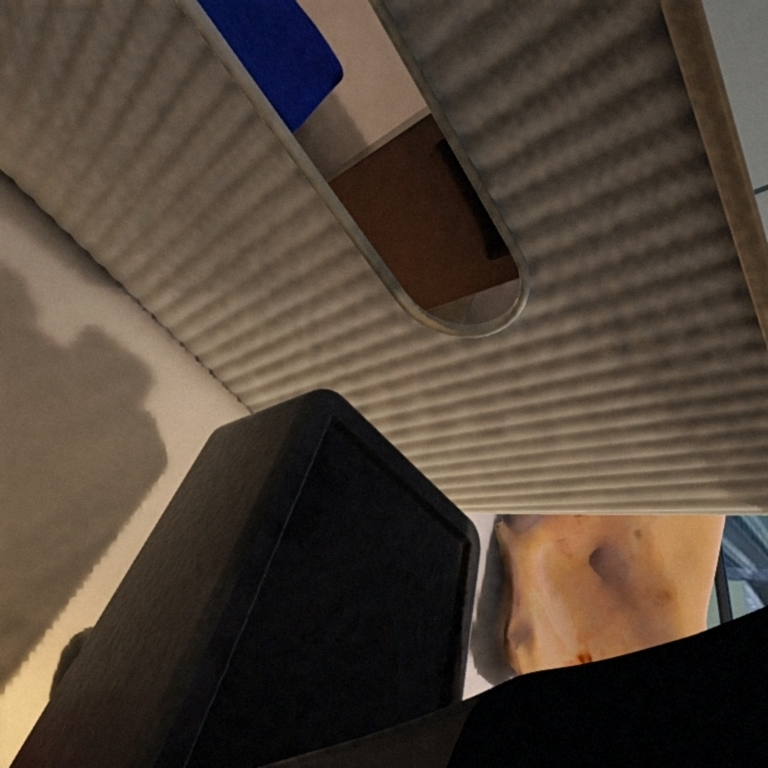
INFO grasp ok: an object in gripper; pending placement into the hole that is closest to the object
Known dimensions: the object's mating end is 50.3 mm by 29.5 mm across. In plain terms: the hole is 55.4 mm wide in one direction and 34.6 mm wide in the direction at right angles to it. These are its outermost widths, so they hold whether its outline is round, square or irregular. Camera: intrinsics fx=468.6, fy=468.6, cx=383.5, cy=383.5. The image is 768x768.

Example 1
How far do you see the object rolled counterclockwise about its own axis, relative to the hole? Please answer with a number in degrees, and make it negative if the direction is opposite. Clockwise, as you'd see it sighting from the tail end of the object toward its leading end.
2
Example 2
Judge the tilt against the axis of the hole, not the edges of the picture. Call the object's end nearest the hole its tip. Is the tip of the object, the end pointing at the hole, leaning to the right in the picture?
No
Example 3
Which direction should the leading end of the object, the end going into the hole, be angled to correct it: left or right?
right
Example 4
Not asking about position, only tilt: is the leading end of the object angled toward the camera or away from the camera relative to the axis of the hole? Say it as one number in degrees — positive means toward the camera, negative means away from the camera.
0
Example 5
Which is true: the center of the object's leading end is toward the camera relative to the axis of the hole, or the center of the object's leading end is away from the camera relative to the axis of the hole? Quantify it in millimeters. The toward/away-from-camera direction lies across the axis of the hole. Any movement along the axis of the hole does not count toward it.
toward, 7 mm
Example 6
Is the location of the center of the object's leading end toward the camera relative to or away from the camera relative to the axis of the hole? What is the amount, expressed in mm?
toward, 7 mm
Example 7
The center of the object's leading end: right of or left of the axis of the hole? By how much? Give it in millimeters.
right, 1 mm
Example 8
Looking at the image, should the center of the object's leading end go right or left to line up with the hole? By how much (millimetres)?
left, 1 mm
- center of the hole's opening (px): [495, 191]
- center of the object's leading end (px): [358, 473]
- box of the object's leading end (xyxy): [226, 378, 483, 534]
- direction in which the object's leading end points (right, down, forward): [0.25, -0.73, 0.64]
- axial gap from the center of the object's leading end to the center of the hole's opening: 146 mm
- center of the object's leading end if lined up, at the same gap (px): [348, 486]
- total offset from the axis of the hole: 7 mm
